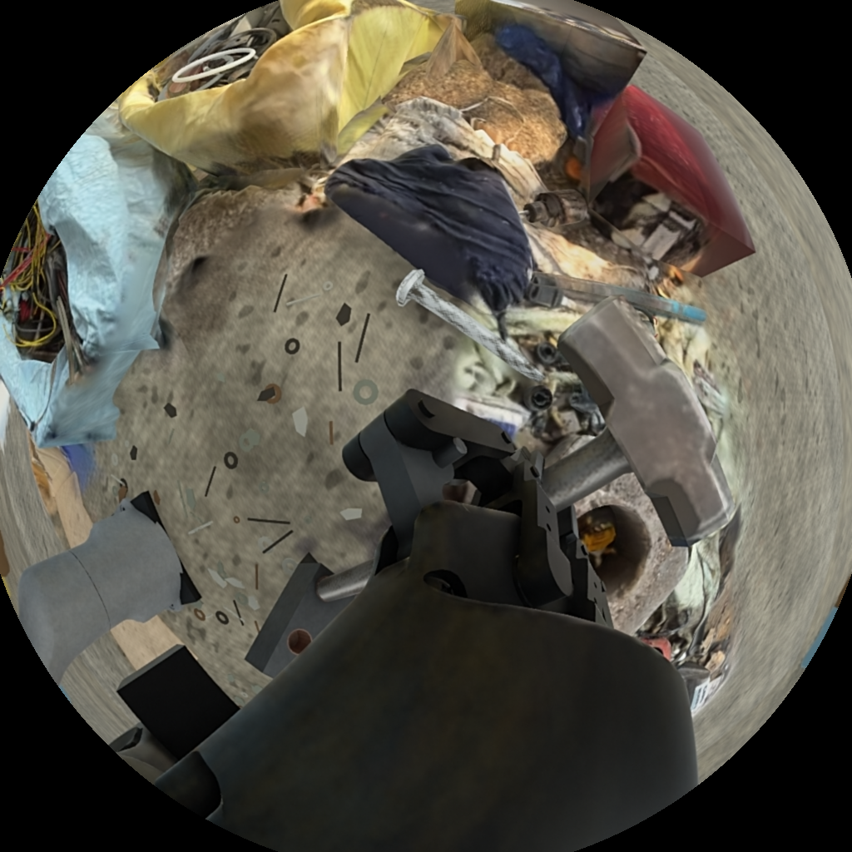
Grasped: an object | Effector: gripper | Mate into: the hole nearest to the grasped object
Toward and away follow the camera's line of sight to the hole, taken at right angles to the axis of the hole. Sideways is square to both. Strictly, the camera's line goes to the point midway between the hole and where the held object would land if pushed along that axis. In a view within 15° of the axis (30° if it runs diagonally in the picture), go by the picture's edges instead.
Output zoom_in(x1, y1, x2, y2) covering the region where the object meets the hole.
zoom_in(290, 560, 390, 660)
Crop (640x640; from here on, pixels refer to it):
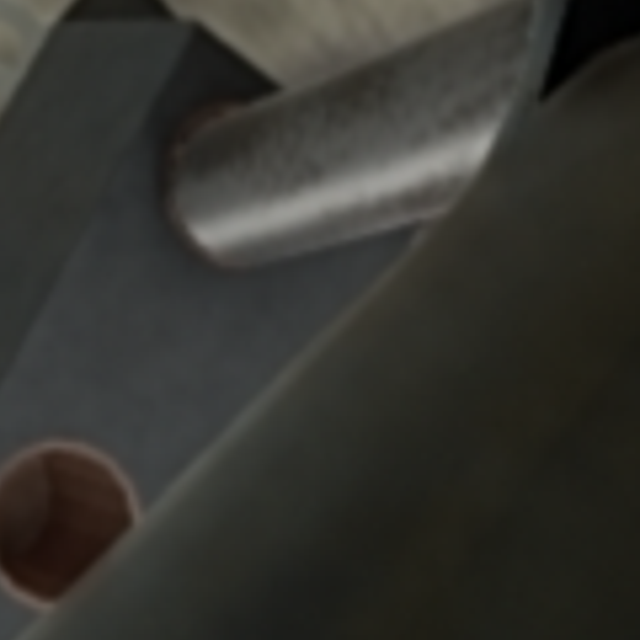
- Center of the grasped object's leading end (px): (235, 193)
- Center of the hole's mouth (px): (236, 184)
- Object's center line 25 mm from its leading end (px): (322, 163)
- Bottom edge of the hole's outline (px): (235, 261)
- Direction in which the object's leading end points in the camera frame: [-0.69, 0.54, 0.48]
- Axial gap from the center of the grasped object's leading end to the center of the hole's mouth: 5 mm
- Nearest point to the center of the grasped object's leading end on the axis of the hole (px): (255, 185)
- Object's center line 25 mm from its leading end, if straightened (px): (338, 200)
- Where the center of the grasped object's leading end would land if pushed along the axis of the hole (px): (216, 191)
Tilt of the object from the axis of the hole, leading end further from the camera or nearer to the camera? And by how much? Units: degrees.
5° further
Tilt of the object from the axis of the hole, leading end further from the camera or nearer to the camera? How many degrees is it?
5° further
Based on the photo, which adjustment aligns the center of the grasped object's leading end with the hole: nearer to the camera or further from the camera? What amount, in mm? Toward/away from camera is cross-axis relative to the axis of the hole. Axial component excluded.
4 mm further
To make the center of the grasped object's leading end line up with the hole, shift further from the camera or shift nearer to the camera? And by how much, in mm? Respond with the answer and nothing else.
4 mm further
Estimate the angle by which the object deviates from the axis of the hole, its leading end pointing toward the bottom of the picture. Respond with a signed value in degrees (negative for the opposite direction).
+11
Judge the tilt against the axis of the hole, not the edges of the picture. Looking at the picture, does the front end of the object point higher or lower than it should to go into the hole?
lower
